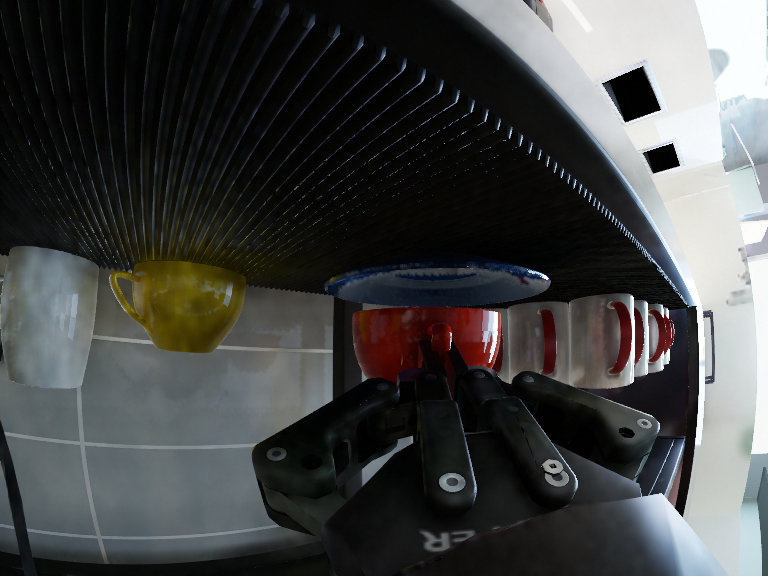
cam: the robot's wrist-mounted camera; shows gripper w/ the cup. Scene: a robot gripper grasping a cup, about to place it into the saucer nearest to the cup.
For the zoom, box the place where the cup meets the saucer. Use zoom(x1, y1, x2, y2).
zoom(160, 170, 560, 570)
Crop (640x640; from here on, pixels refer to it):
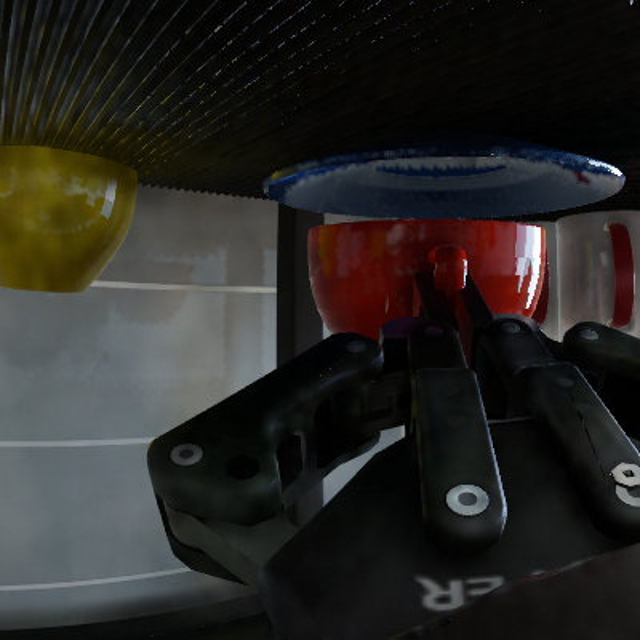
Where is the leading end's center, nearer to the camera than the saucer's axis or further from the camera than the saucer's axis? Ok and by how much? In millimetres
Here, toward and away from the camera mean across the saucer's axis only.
Hard to tell from this view: probably between 12.0 mm nearer and 5.0 mm further. I'd look again from closer, or from another side.
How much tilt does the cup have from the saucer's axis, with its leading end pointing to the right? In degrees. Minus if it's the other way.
1
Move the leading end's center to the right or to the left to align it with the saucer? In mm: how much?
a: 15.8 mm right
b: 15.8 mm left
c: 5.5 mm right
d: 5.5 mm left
c
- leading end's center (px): [426, 231]
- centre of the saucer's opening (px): [439, 194]
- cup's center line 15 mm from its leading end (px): [426, 268]
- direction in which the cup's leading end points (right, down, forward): [0.01, -0.99, 0.17]
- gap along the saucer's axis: 14.5 mm
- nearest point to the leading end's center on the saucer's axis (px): [440, 230]
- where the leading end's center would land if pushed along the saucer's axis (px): [426, 195]
